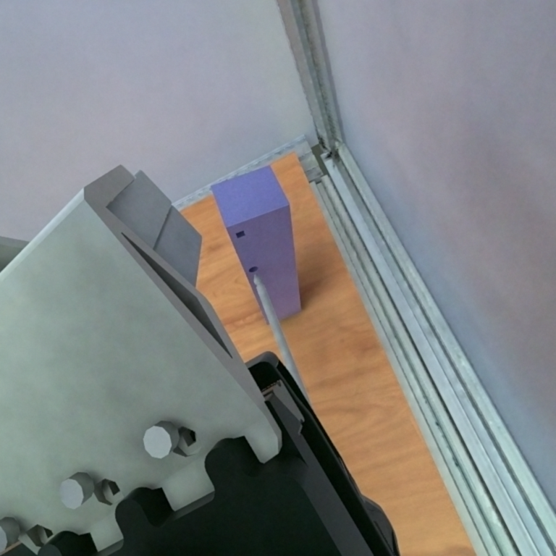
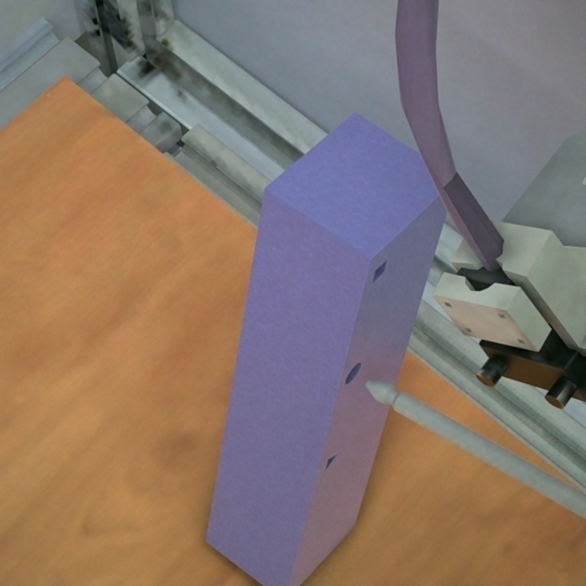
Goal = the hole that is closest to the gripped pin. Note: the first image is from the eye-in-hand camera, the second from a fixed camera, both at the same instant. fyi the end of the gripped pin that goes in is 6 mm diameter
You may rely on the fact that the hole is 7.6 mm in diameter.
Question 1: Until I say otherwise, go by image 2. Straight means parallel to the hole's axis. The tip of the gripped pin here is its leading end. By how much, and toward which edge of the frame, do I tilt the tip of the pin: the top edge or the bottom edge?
5.2° toward the top edge

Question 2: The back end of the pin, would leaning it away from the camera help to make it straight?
Yes

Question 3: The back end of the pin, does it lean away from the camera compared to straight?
No
